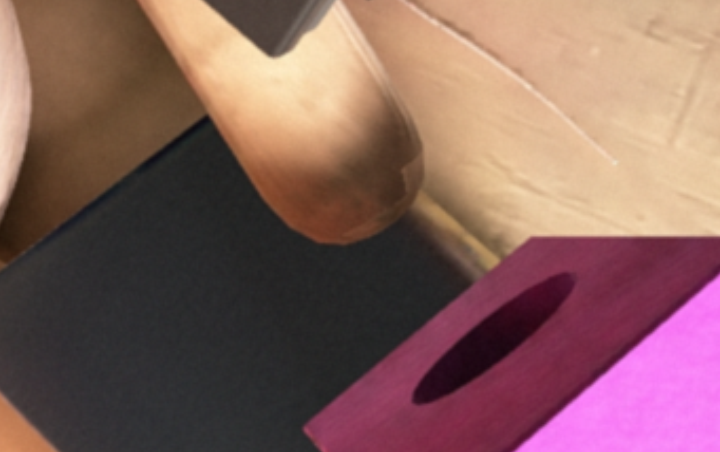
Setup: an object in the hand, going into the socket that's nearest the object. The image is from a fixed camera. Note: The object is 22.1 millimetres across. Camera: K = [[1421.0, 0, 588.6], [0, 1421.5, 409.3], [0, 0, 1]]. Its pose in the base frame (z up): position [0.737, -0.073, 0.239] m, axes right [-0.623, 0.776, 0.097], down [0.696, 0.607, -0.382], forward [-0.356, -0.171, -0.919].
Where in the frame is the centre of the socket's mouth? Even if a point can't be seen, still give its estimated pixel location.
(493, 337)

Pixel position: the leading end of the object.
(381, 225)

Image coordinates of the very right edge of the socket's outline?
(575, 272)

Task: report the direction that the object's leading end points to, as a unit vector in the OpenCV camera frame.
[0.49, 0.81, 0.33]

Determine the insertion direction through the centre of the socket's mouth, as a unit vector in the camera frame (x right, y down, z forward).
[0.59, 0.76, 0.28]

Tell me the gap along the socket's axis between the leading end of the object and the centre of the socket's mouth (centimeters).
2.0 cm

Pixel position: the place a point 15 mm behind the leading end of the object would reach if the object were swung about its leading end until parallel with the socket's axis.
(309, 135)

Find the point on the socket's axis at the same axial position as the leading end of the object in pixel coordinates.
(399, 218)

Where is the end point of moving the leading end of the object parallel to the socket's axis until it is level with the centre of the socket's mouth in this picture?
(473, 340)

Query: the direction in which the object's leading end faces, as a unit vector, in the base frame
[0.14, 0.81, -0.56]

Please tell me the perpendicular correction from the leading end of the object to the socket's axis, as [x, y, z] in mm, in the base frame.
[0.1, 3.5, 6.2]

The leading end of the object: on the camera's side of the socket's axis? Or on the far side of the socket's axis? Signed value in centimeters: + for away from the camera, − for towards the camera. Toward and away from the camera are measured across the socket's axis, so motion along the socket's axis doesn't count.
+0.7

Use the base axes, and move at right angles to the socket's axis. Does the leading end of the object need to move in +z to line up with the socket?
Yes

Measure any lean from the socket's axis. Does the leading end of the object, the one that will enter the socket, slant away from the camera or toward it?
away

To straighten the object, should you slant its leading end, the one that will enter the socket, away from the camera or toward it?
toward

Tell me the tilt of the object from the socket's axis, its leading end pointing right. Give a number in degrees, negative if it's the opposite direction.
-6

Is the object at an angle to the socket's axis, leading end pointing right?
No
